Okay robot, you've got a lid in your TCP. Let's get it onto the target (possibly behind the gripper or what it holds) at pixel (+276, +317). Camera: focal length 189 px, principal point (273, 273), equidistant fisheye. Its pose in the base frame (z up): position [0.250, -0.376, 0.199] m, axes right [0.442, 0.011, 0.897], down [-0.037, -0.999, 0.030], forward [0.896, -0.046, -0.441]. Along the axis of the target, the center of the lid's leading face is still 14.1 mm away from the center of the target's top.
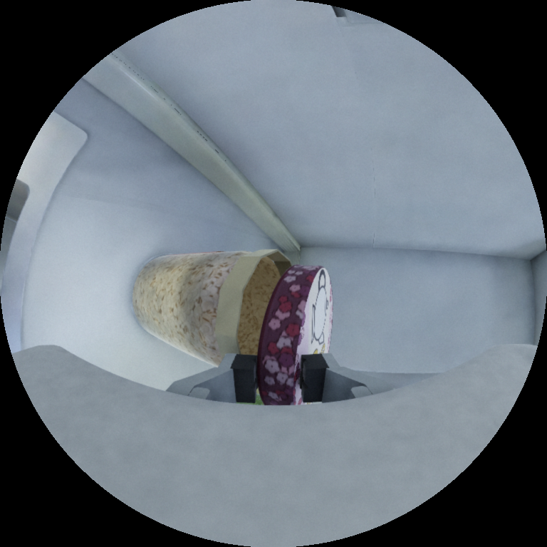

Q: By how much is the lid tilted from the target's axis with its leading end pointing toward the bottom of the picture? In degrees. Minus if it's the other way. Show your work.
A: Leading end at (294, 339)
10 mm back along its center line: (308, 341)
If it were straight, that would be at (308, 341)
The difference has a component of 0.1 px toward the top of the picture
At about 1.45 px/mm, that's 0.1 / 1.45 = 0.1 mm
Its tail end leans asin(0.1 / 10) = 1° that way, so its leading end points toward the bottom of the picture
Answer: 1

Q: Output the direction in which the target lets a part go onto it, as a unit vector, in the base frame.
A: [0.00, 0.00, -1.00]

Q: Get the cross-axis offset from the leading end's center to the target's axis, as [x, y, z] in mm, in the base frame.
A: [0.4, 14.3, 0.0]

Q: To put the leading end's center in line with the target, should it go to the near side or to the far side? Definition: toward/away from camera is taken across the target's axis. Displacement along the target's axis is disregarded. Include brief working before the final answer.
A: Leading end at (294, 339), target at (276, 317)
Gap along the axis ≈ 14.1 mm
Pushed straight on, it lands at (276, 336)
Its miss has a component of 2.6 px to the far side
Scale that way ≈ 0.56 px/mm
Offset = 2.6 / 0.56 = 4.6 mm
Answer: Near side

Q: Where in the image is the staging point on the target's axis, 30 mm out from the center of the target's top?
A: (318, 322)

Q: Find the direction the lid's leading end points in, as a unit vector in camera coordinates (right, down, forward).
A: [-0.89, -0.02, 0.45]
